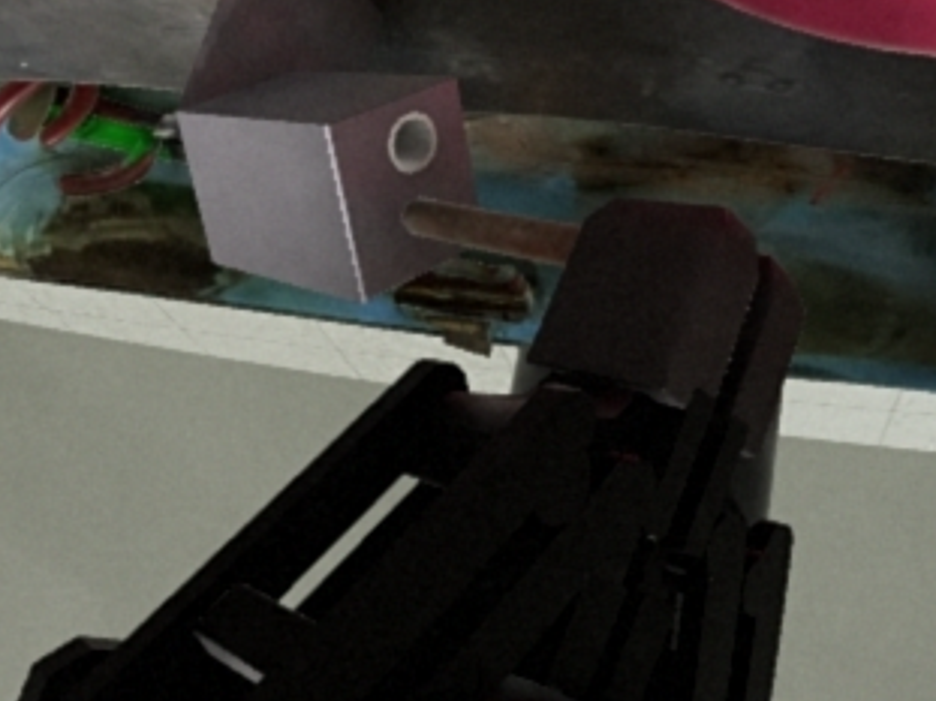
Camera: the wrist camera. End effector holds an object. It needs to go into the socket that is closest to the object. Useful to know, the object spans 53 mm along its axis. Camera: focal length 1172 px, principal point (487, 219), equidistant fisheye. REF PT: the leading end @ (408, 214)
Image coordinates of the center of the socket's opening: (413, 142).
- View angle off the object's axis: 41°
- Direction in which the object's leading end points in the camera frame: [-0.70, -0.12, 0.70]
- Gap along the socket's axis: 1.8 mm
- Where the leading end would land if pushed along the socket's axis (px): (399, 212)
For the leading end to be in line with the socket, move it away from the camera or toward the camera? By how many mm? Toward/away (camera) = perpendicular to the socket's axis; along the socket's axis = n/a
Away, 0.7 mm
